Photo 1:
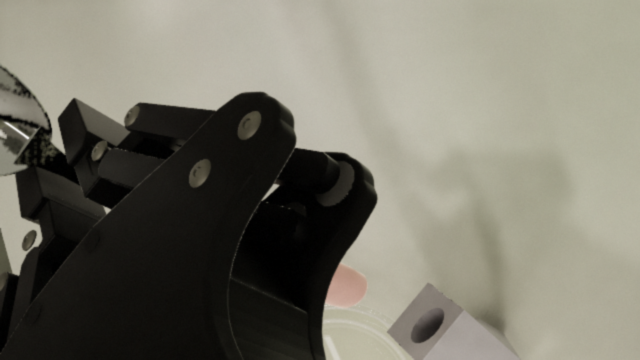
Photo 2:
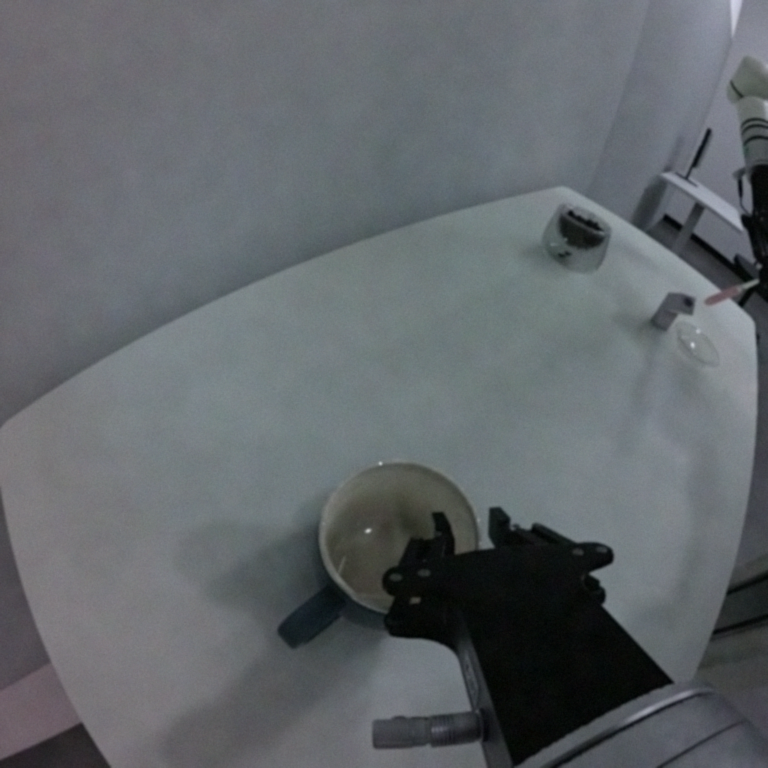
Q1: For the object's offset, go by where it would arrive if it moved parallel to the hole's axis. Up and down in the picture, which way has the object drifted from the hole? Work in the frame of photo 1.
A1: Down
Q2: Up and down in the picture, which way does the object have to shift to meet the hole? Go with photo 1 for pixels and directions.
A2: Up
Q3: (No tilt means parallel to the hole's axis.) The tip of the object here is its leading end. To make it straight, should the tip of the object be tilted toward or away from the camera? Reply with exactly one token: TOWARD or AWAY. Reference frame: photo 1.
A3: TOWARD
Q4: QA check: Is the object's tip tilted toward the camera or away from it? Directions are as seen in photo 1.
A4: The tip is tilted 20° away from the camera.
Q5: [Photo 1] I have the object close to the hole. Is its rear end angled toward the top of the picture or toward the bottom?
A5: Bottom
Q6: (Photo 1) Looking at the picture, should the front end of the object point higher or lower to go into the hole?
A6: lower
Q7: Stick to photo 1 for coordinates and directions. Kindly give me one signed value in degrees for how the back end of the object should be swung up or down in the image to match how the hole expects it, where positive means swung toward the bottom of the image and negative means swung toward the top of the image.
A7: -8°
